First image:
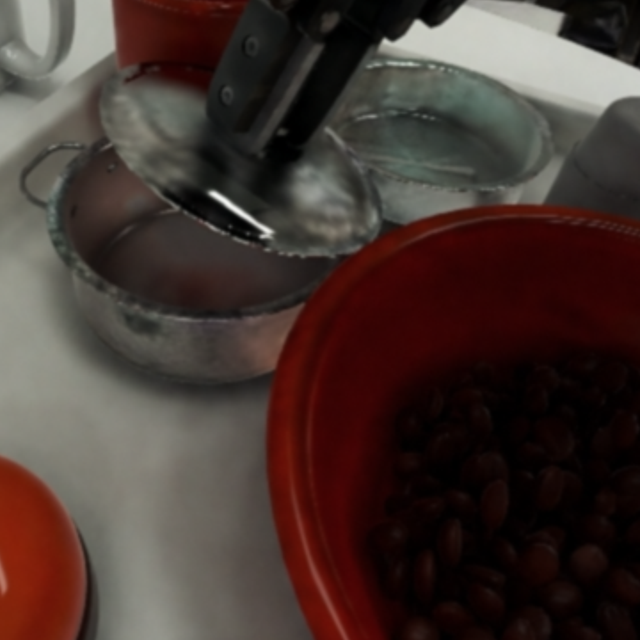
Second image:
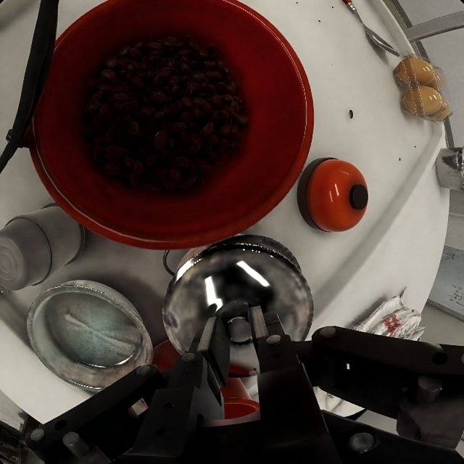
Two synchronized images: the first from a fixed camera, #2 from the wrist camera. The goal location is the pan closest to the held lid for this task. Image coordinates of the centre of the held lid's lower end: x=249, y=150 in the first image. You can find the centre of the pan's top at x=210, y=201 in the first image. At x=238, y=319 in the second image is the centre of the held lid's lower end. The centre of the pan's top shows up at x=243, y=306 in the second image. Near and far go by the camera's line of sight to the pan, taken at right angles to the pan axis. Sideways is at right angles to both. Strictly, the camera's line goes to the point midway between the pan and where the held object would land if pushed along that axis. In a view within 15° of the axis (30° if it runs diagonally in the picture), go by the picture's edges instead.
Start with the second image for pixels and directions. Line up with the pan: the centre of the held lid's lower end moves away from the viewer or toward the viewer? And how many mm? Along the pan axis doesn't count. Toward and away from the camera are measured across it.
8.5 mm away

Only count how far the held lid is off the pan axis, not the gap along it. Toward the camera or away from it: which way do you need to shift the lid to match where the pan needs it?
Away

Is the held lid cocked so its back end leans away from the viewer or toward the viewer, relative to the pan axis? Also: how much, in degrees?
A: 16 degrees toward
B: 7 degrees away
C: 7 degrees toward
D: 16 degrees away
A
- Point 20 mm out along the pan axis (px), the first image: x=212, y=148
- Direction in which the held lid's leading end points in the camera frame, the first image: [-0.42, 0.70, 0.58]
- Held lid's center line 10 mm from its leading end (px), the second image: x=239, y=327
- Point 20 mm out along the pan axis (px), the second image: x=256, y=321
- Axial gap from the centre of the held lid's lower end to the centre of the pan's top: 18.4 mm
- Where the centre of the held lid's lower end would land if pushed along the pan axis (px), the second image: x=228, y=305
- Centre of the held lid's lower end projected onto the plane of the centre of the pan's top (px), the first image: x=246, y=198

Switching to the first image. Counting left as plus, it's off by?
-11.1 mm

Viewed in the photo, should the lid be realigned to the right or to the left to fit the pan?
Left
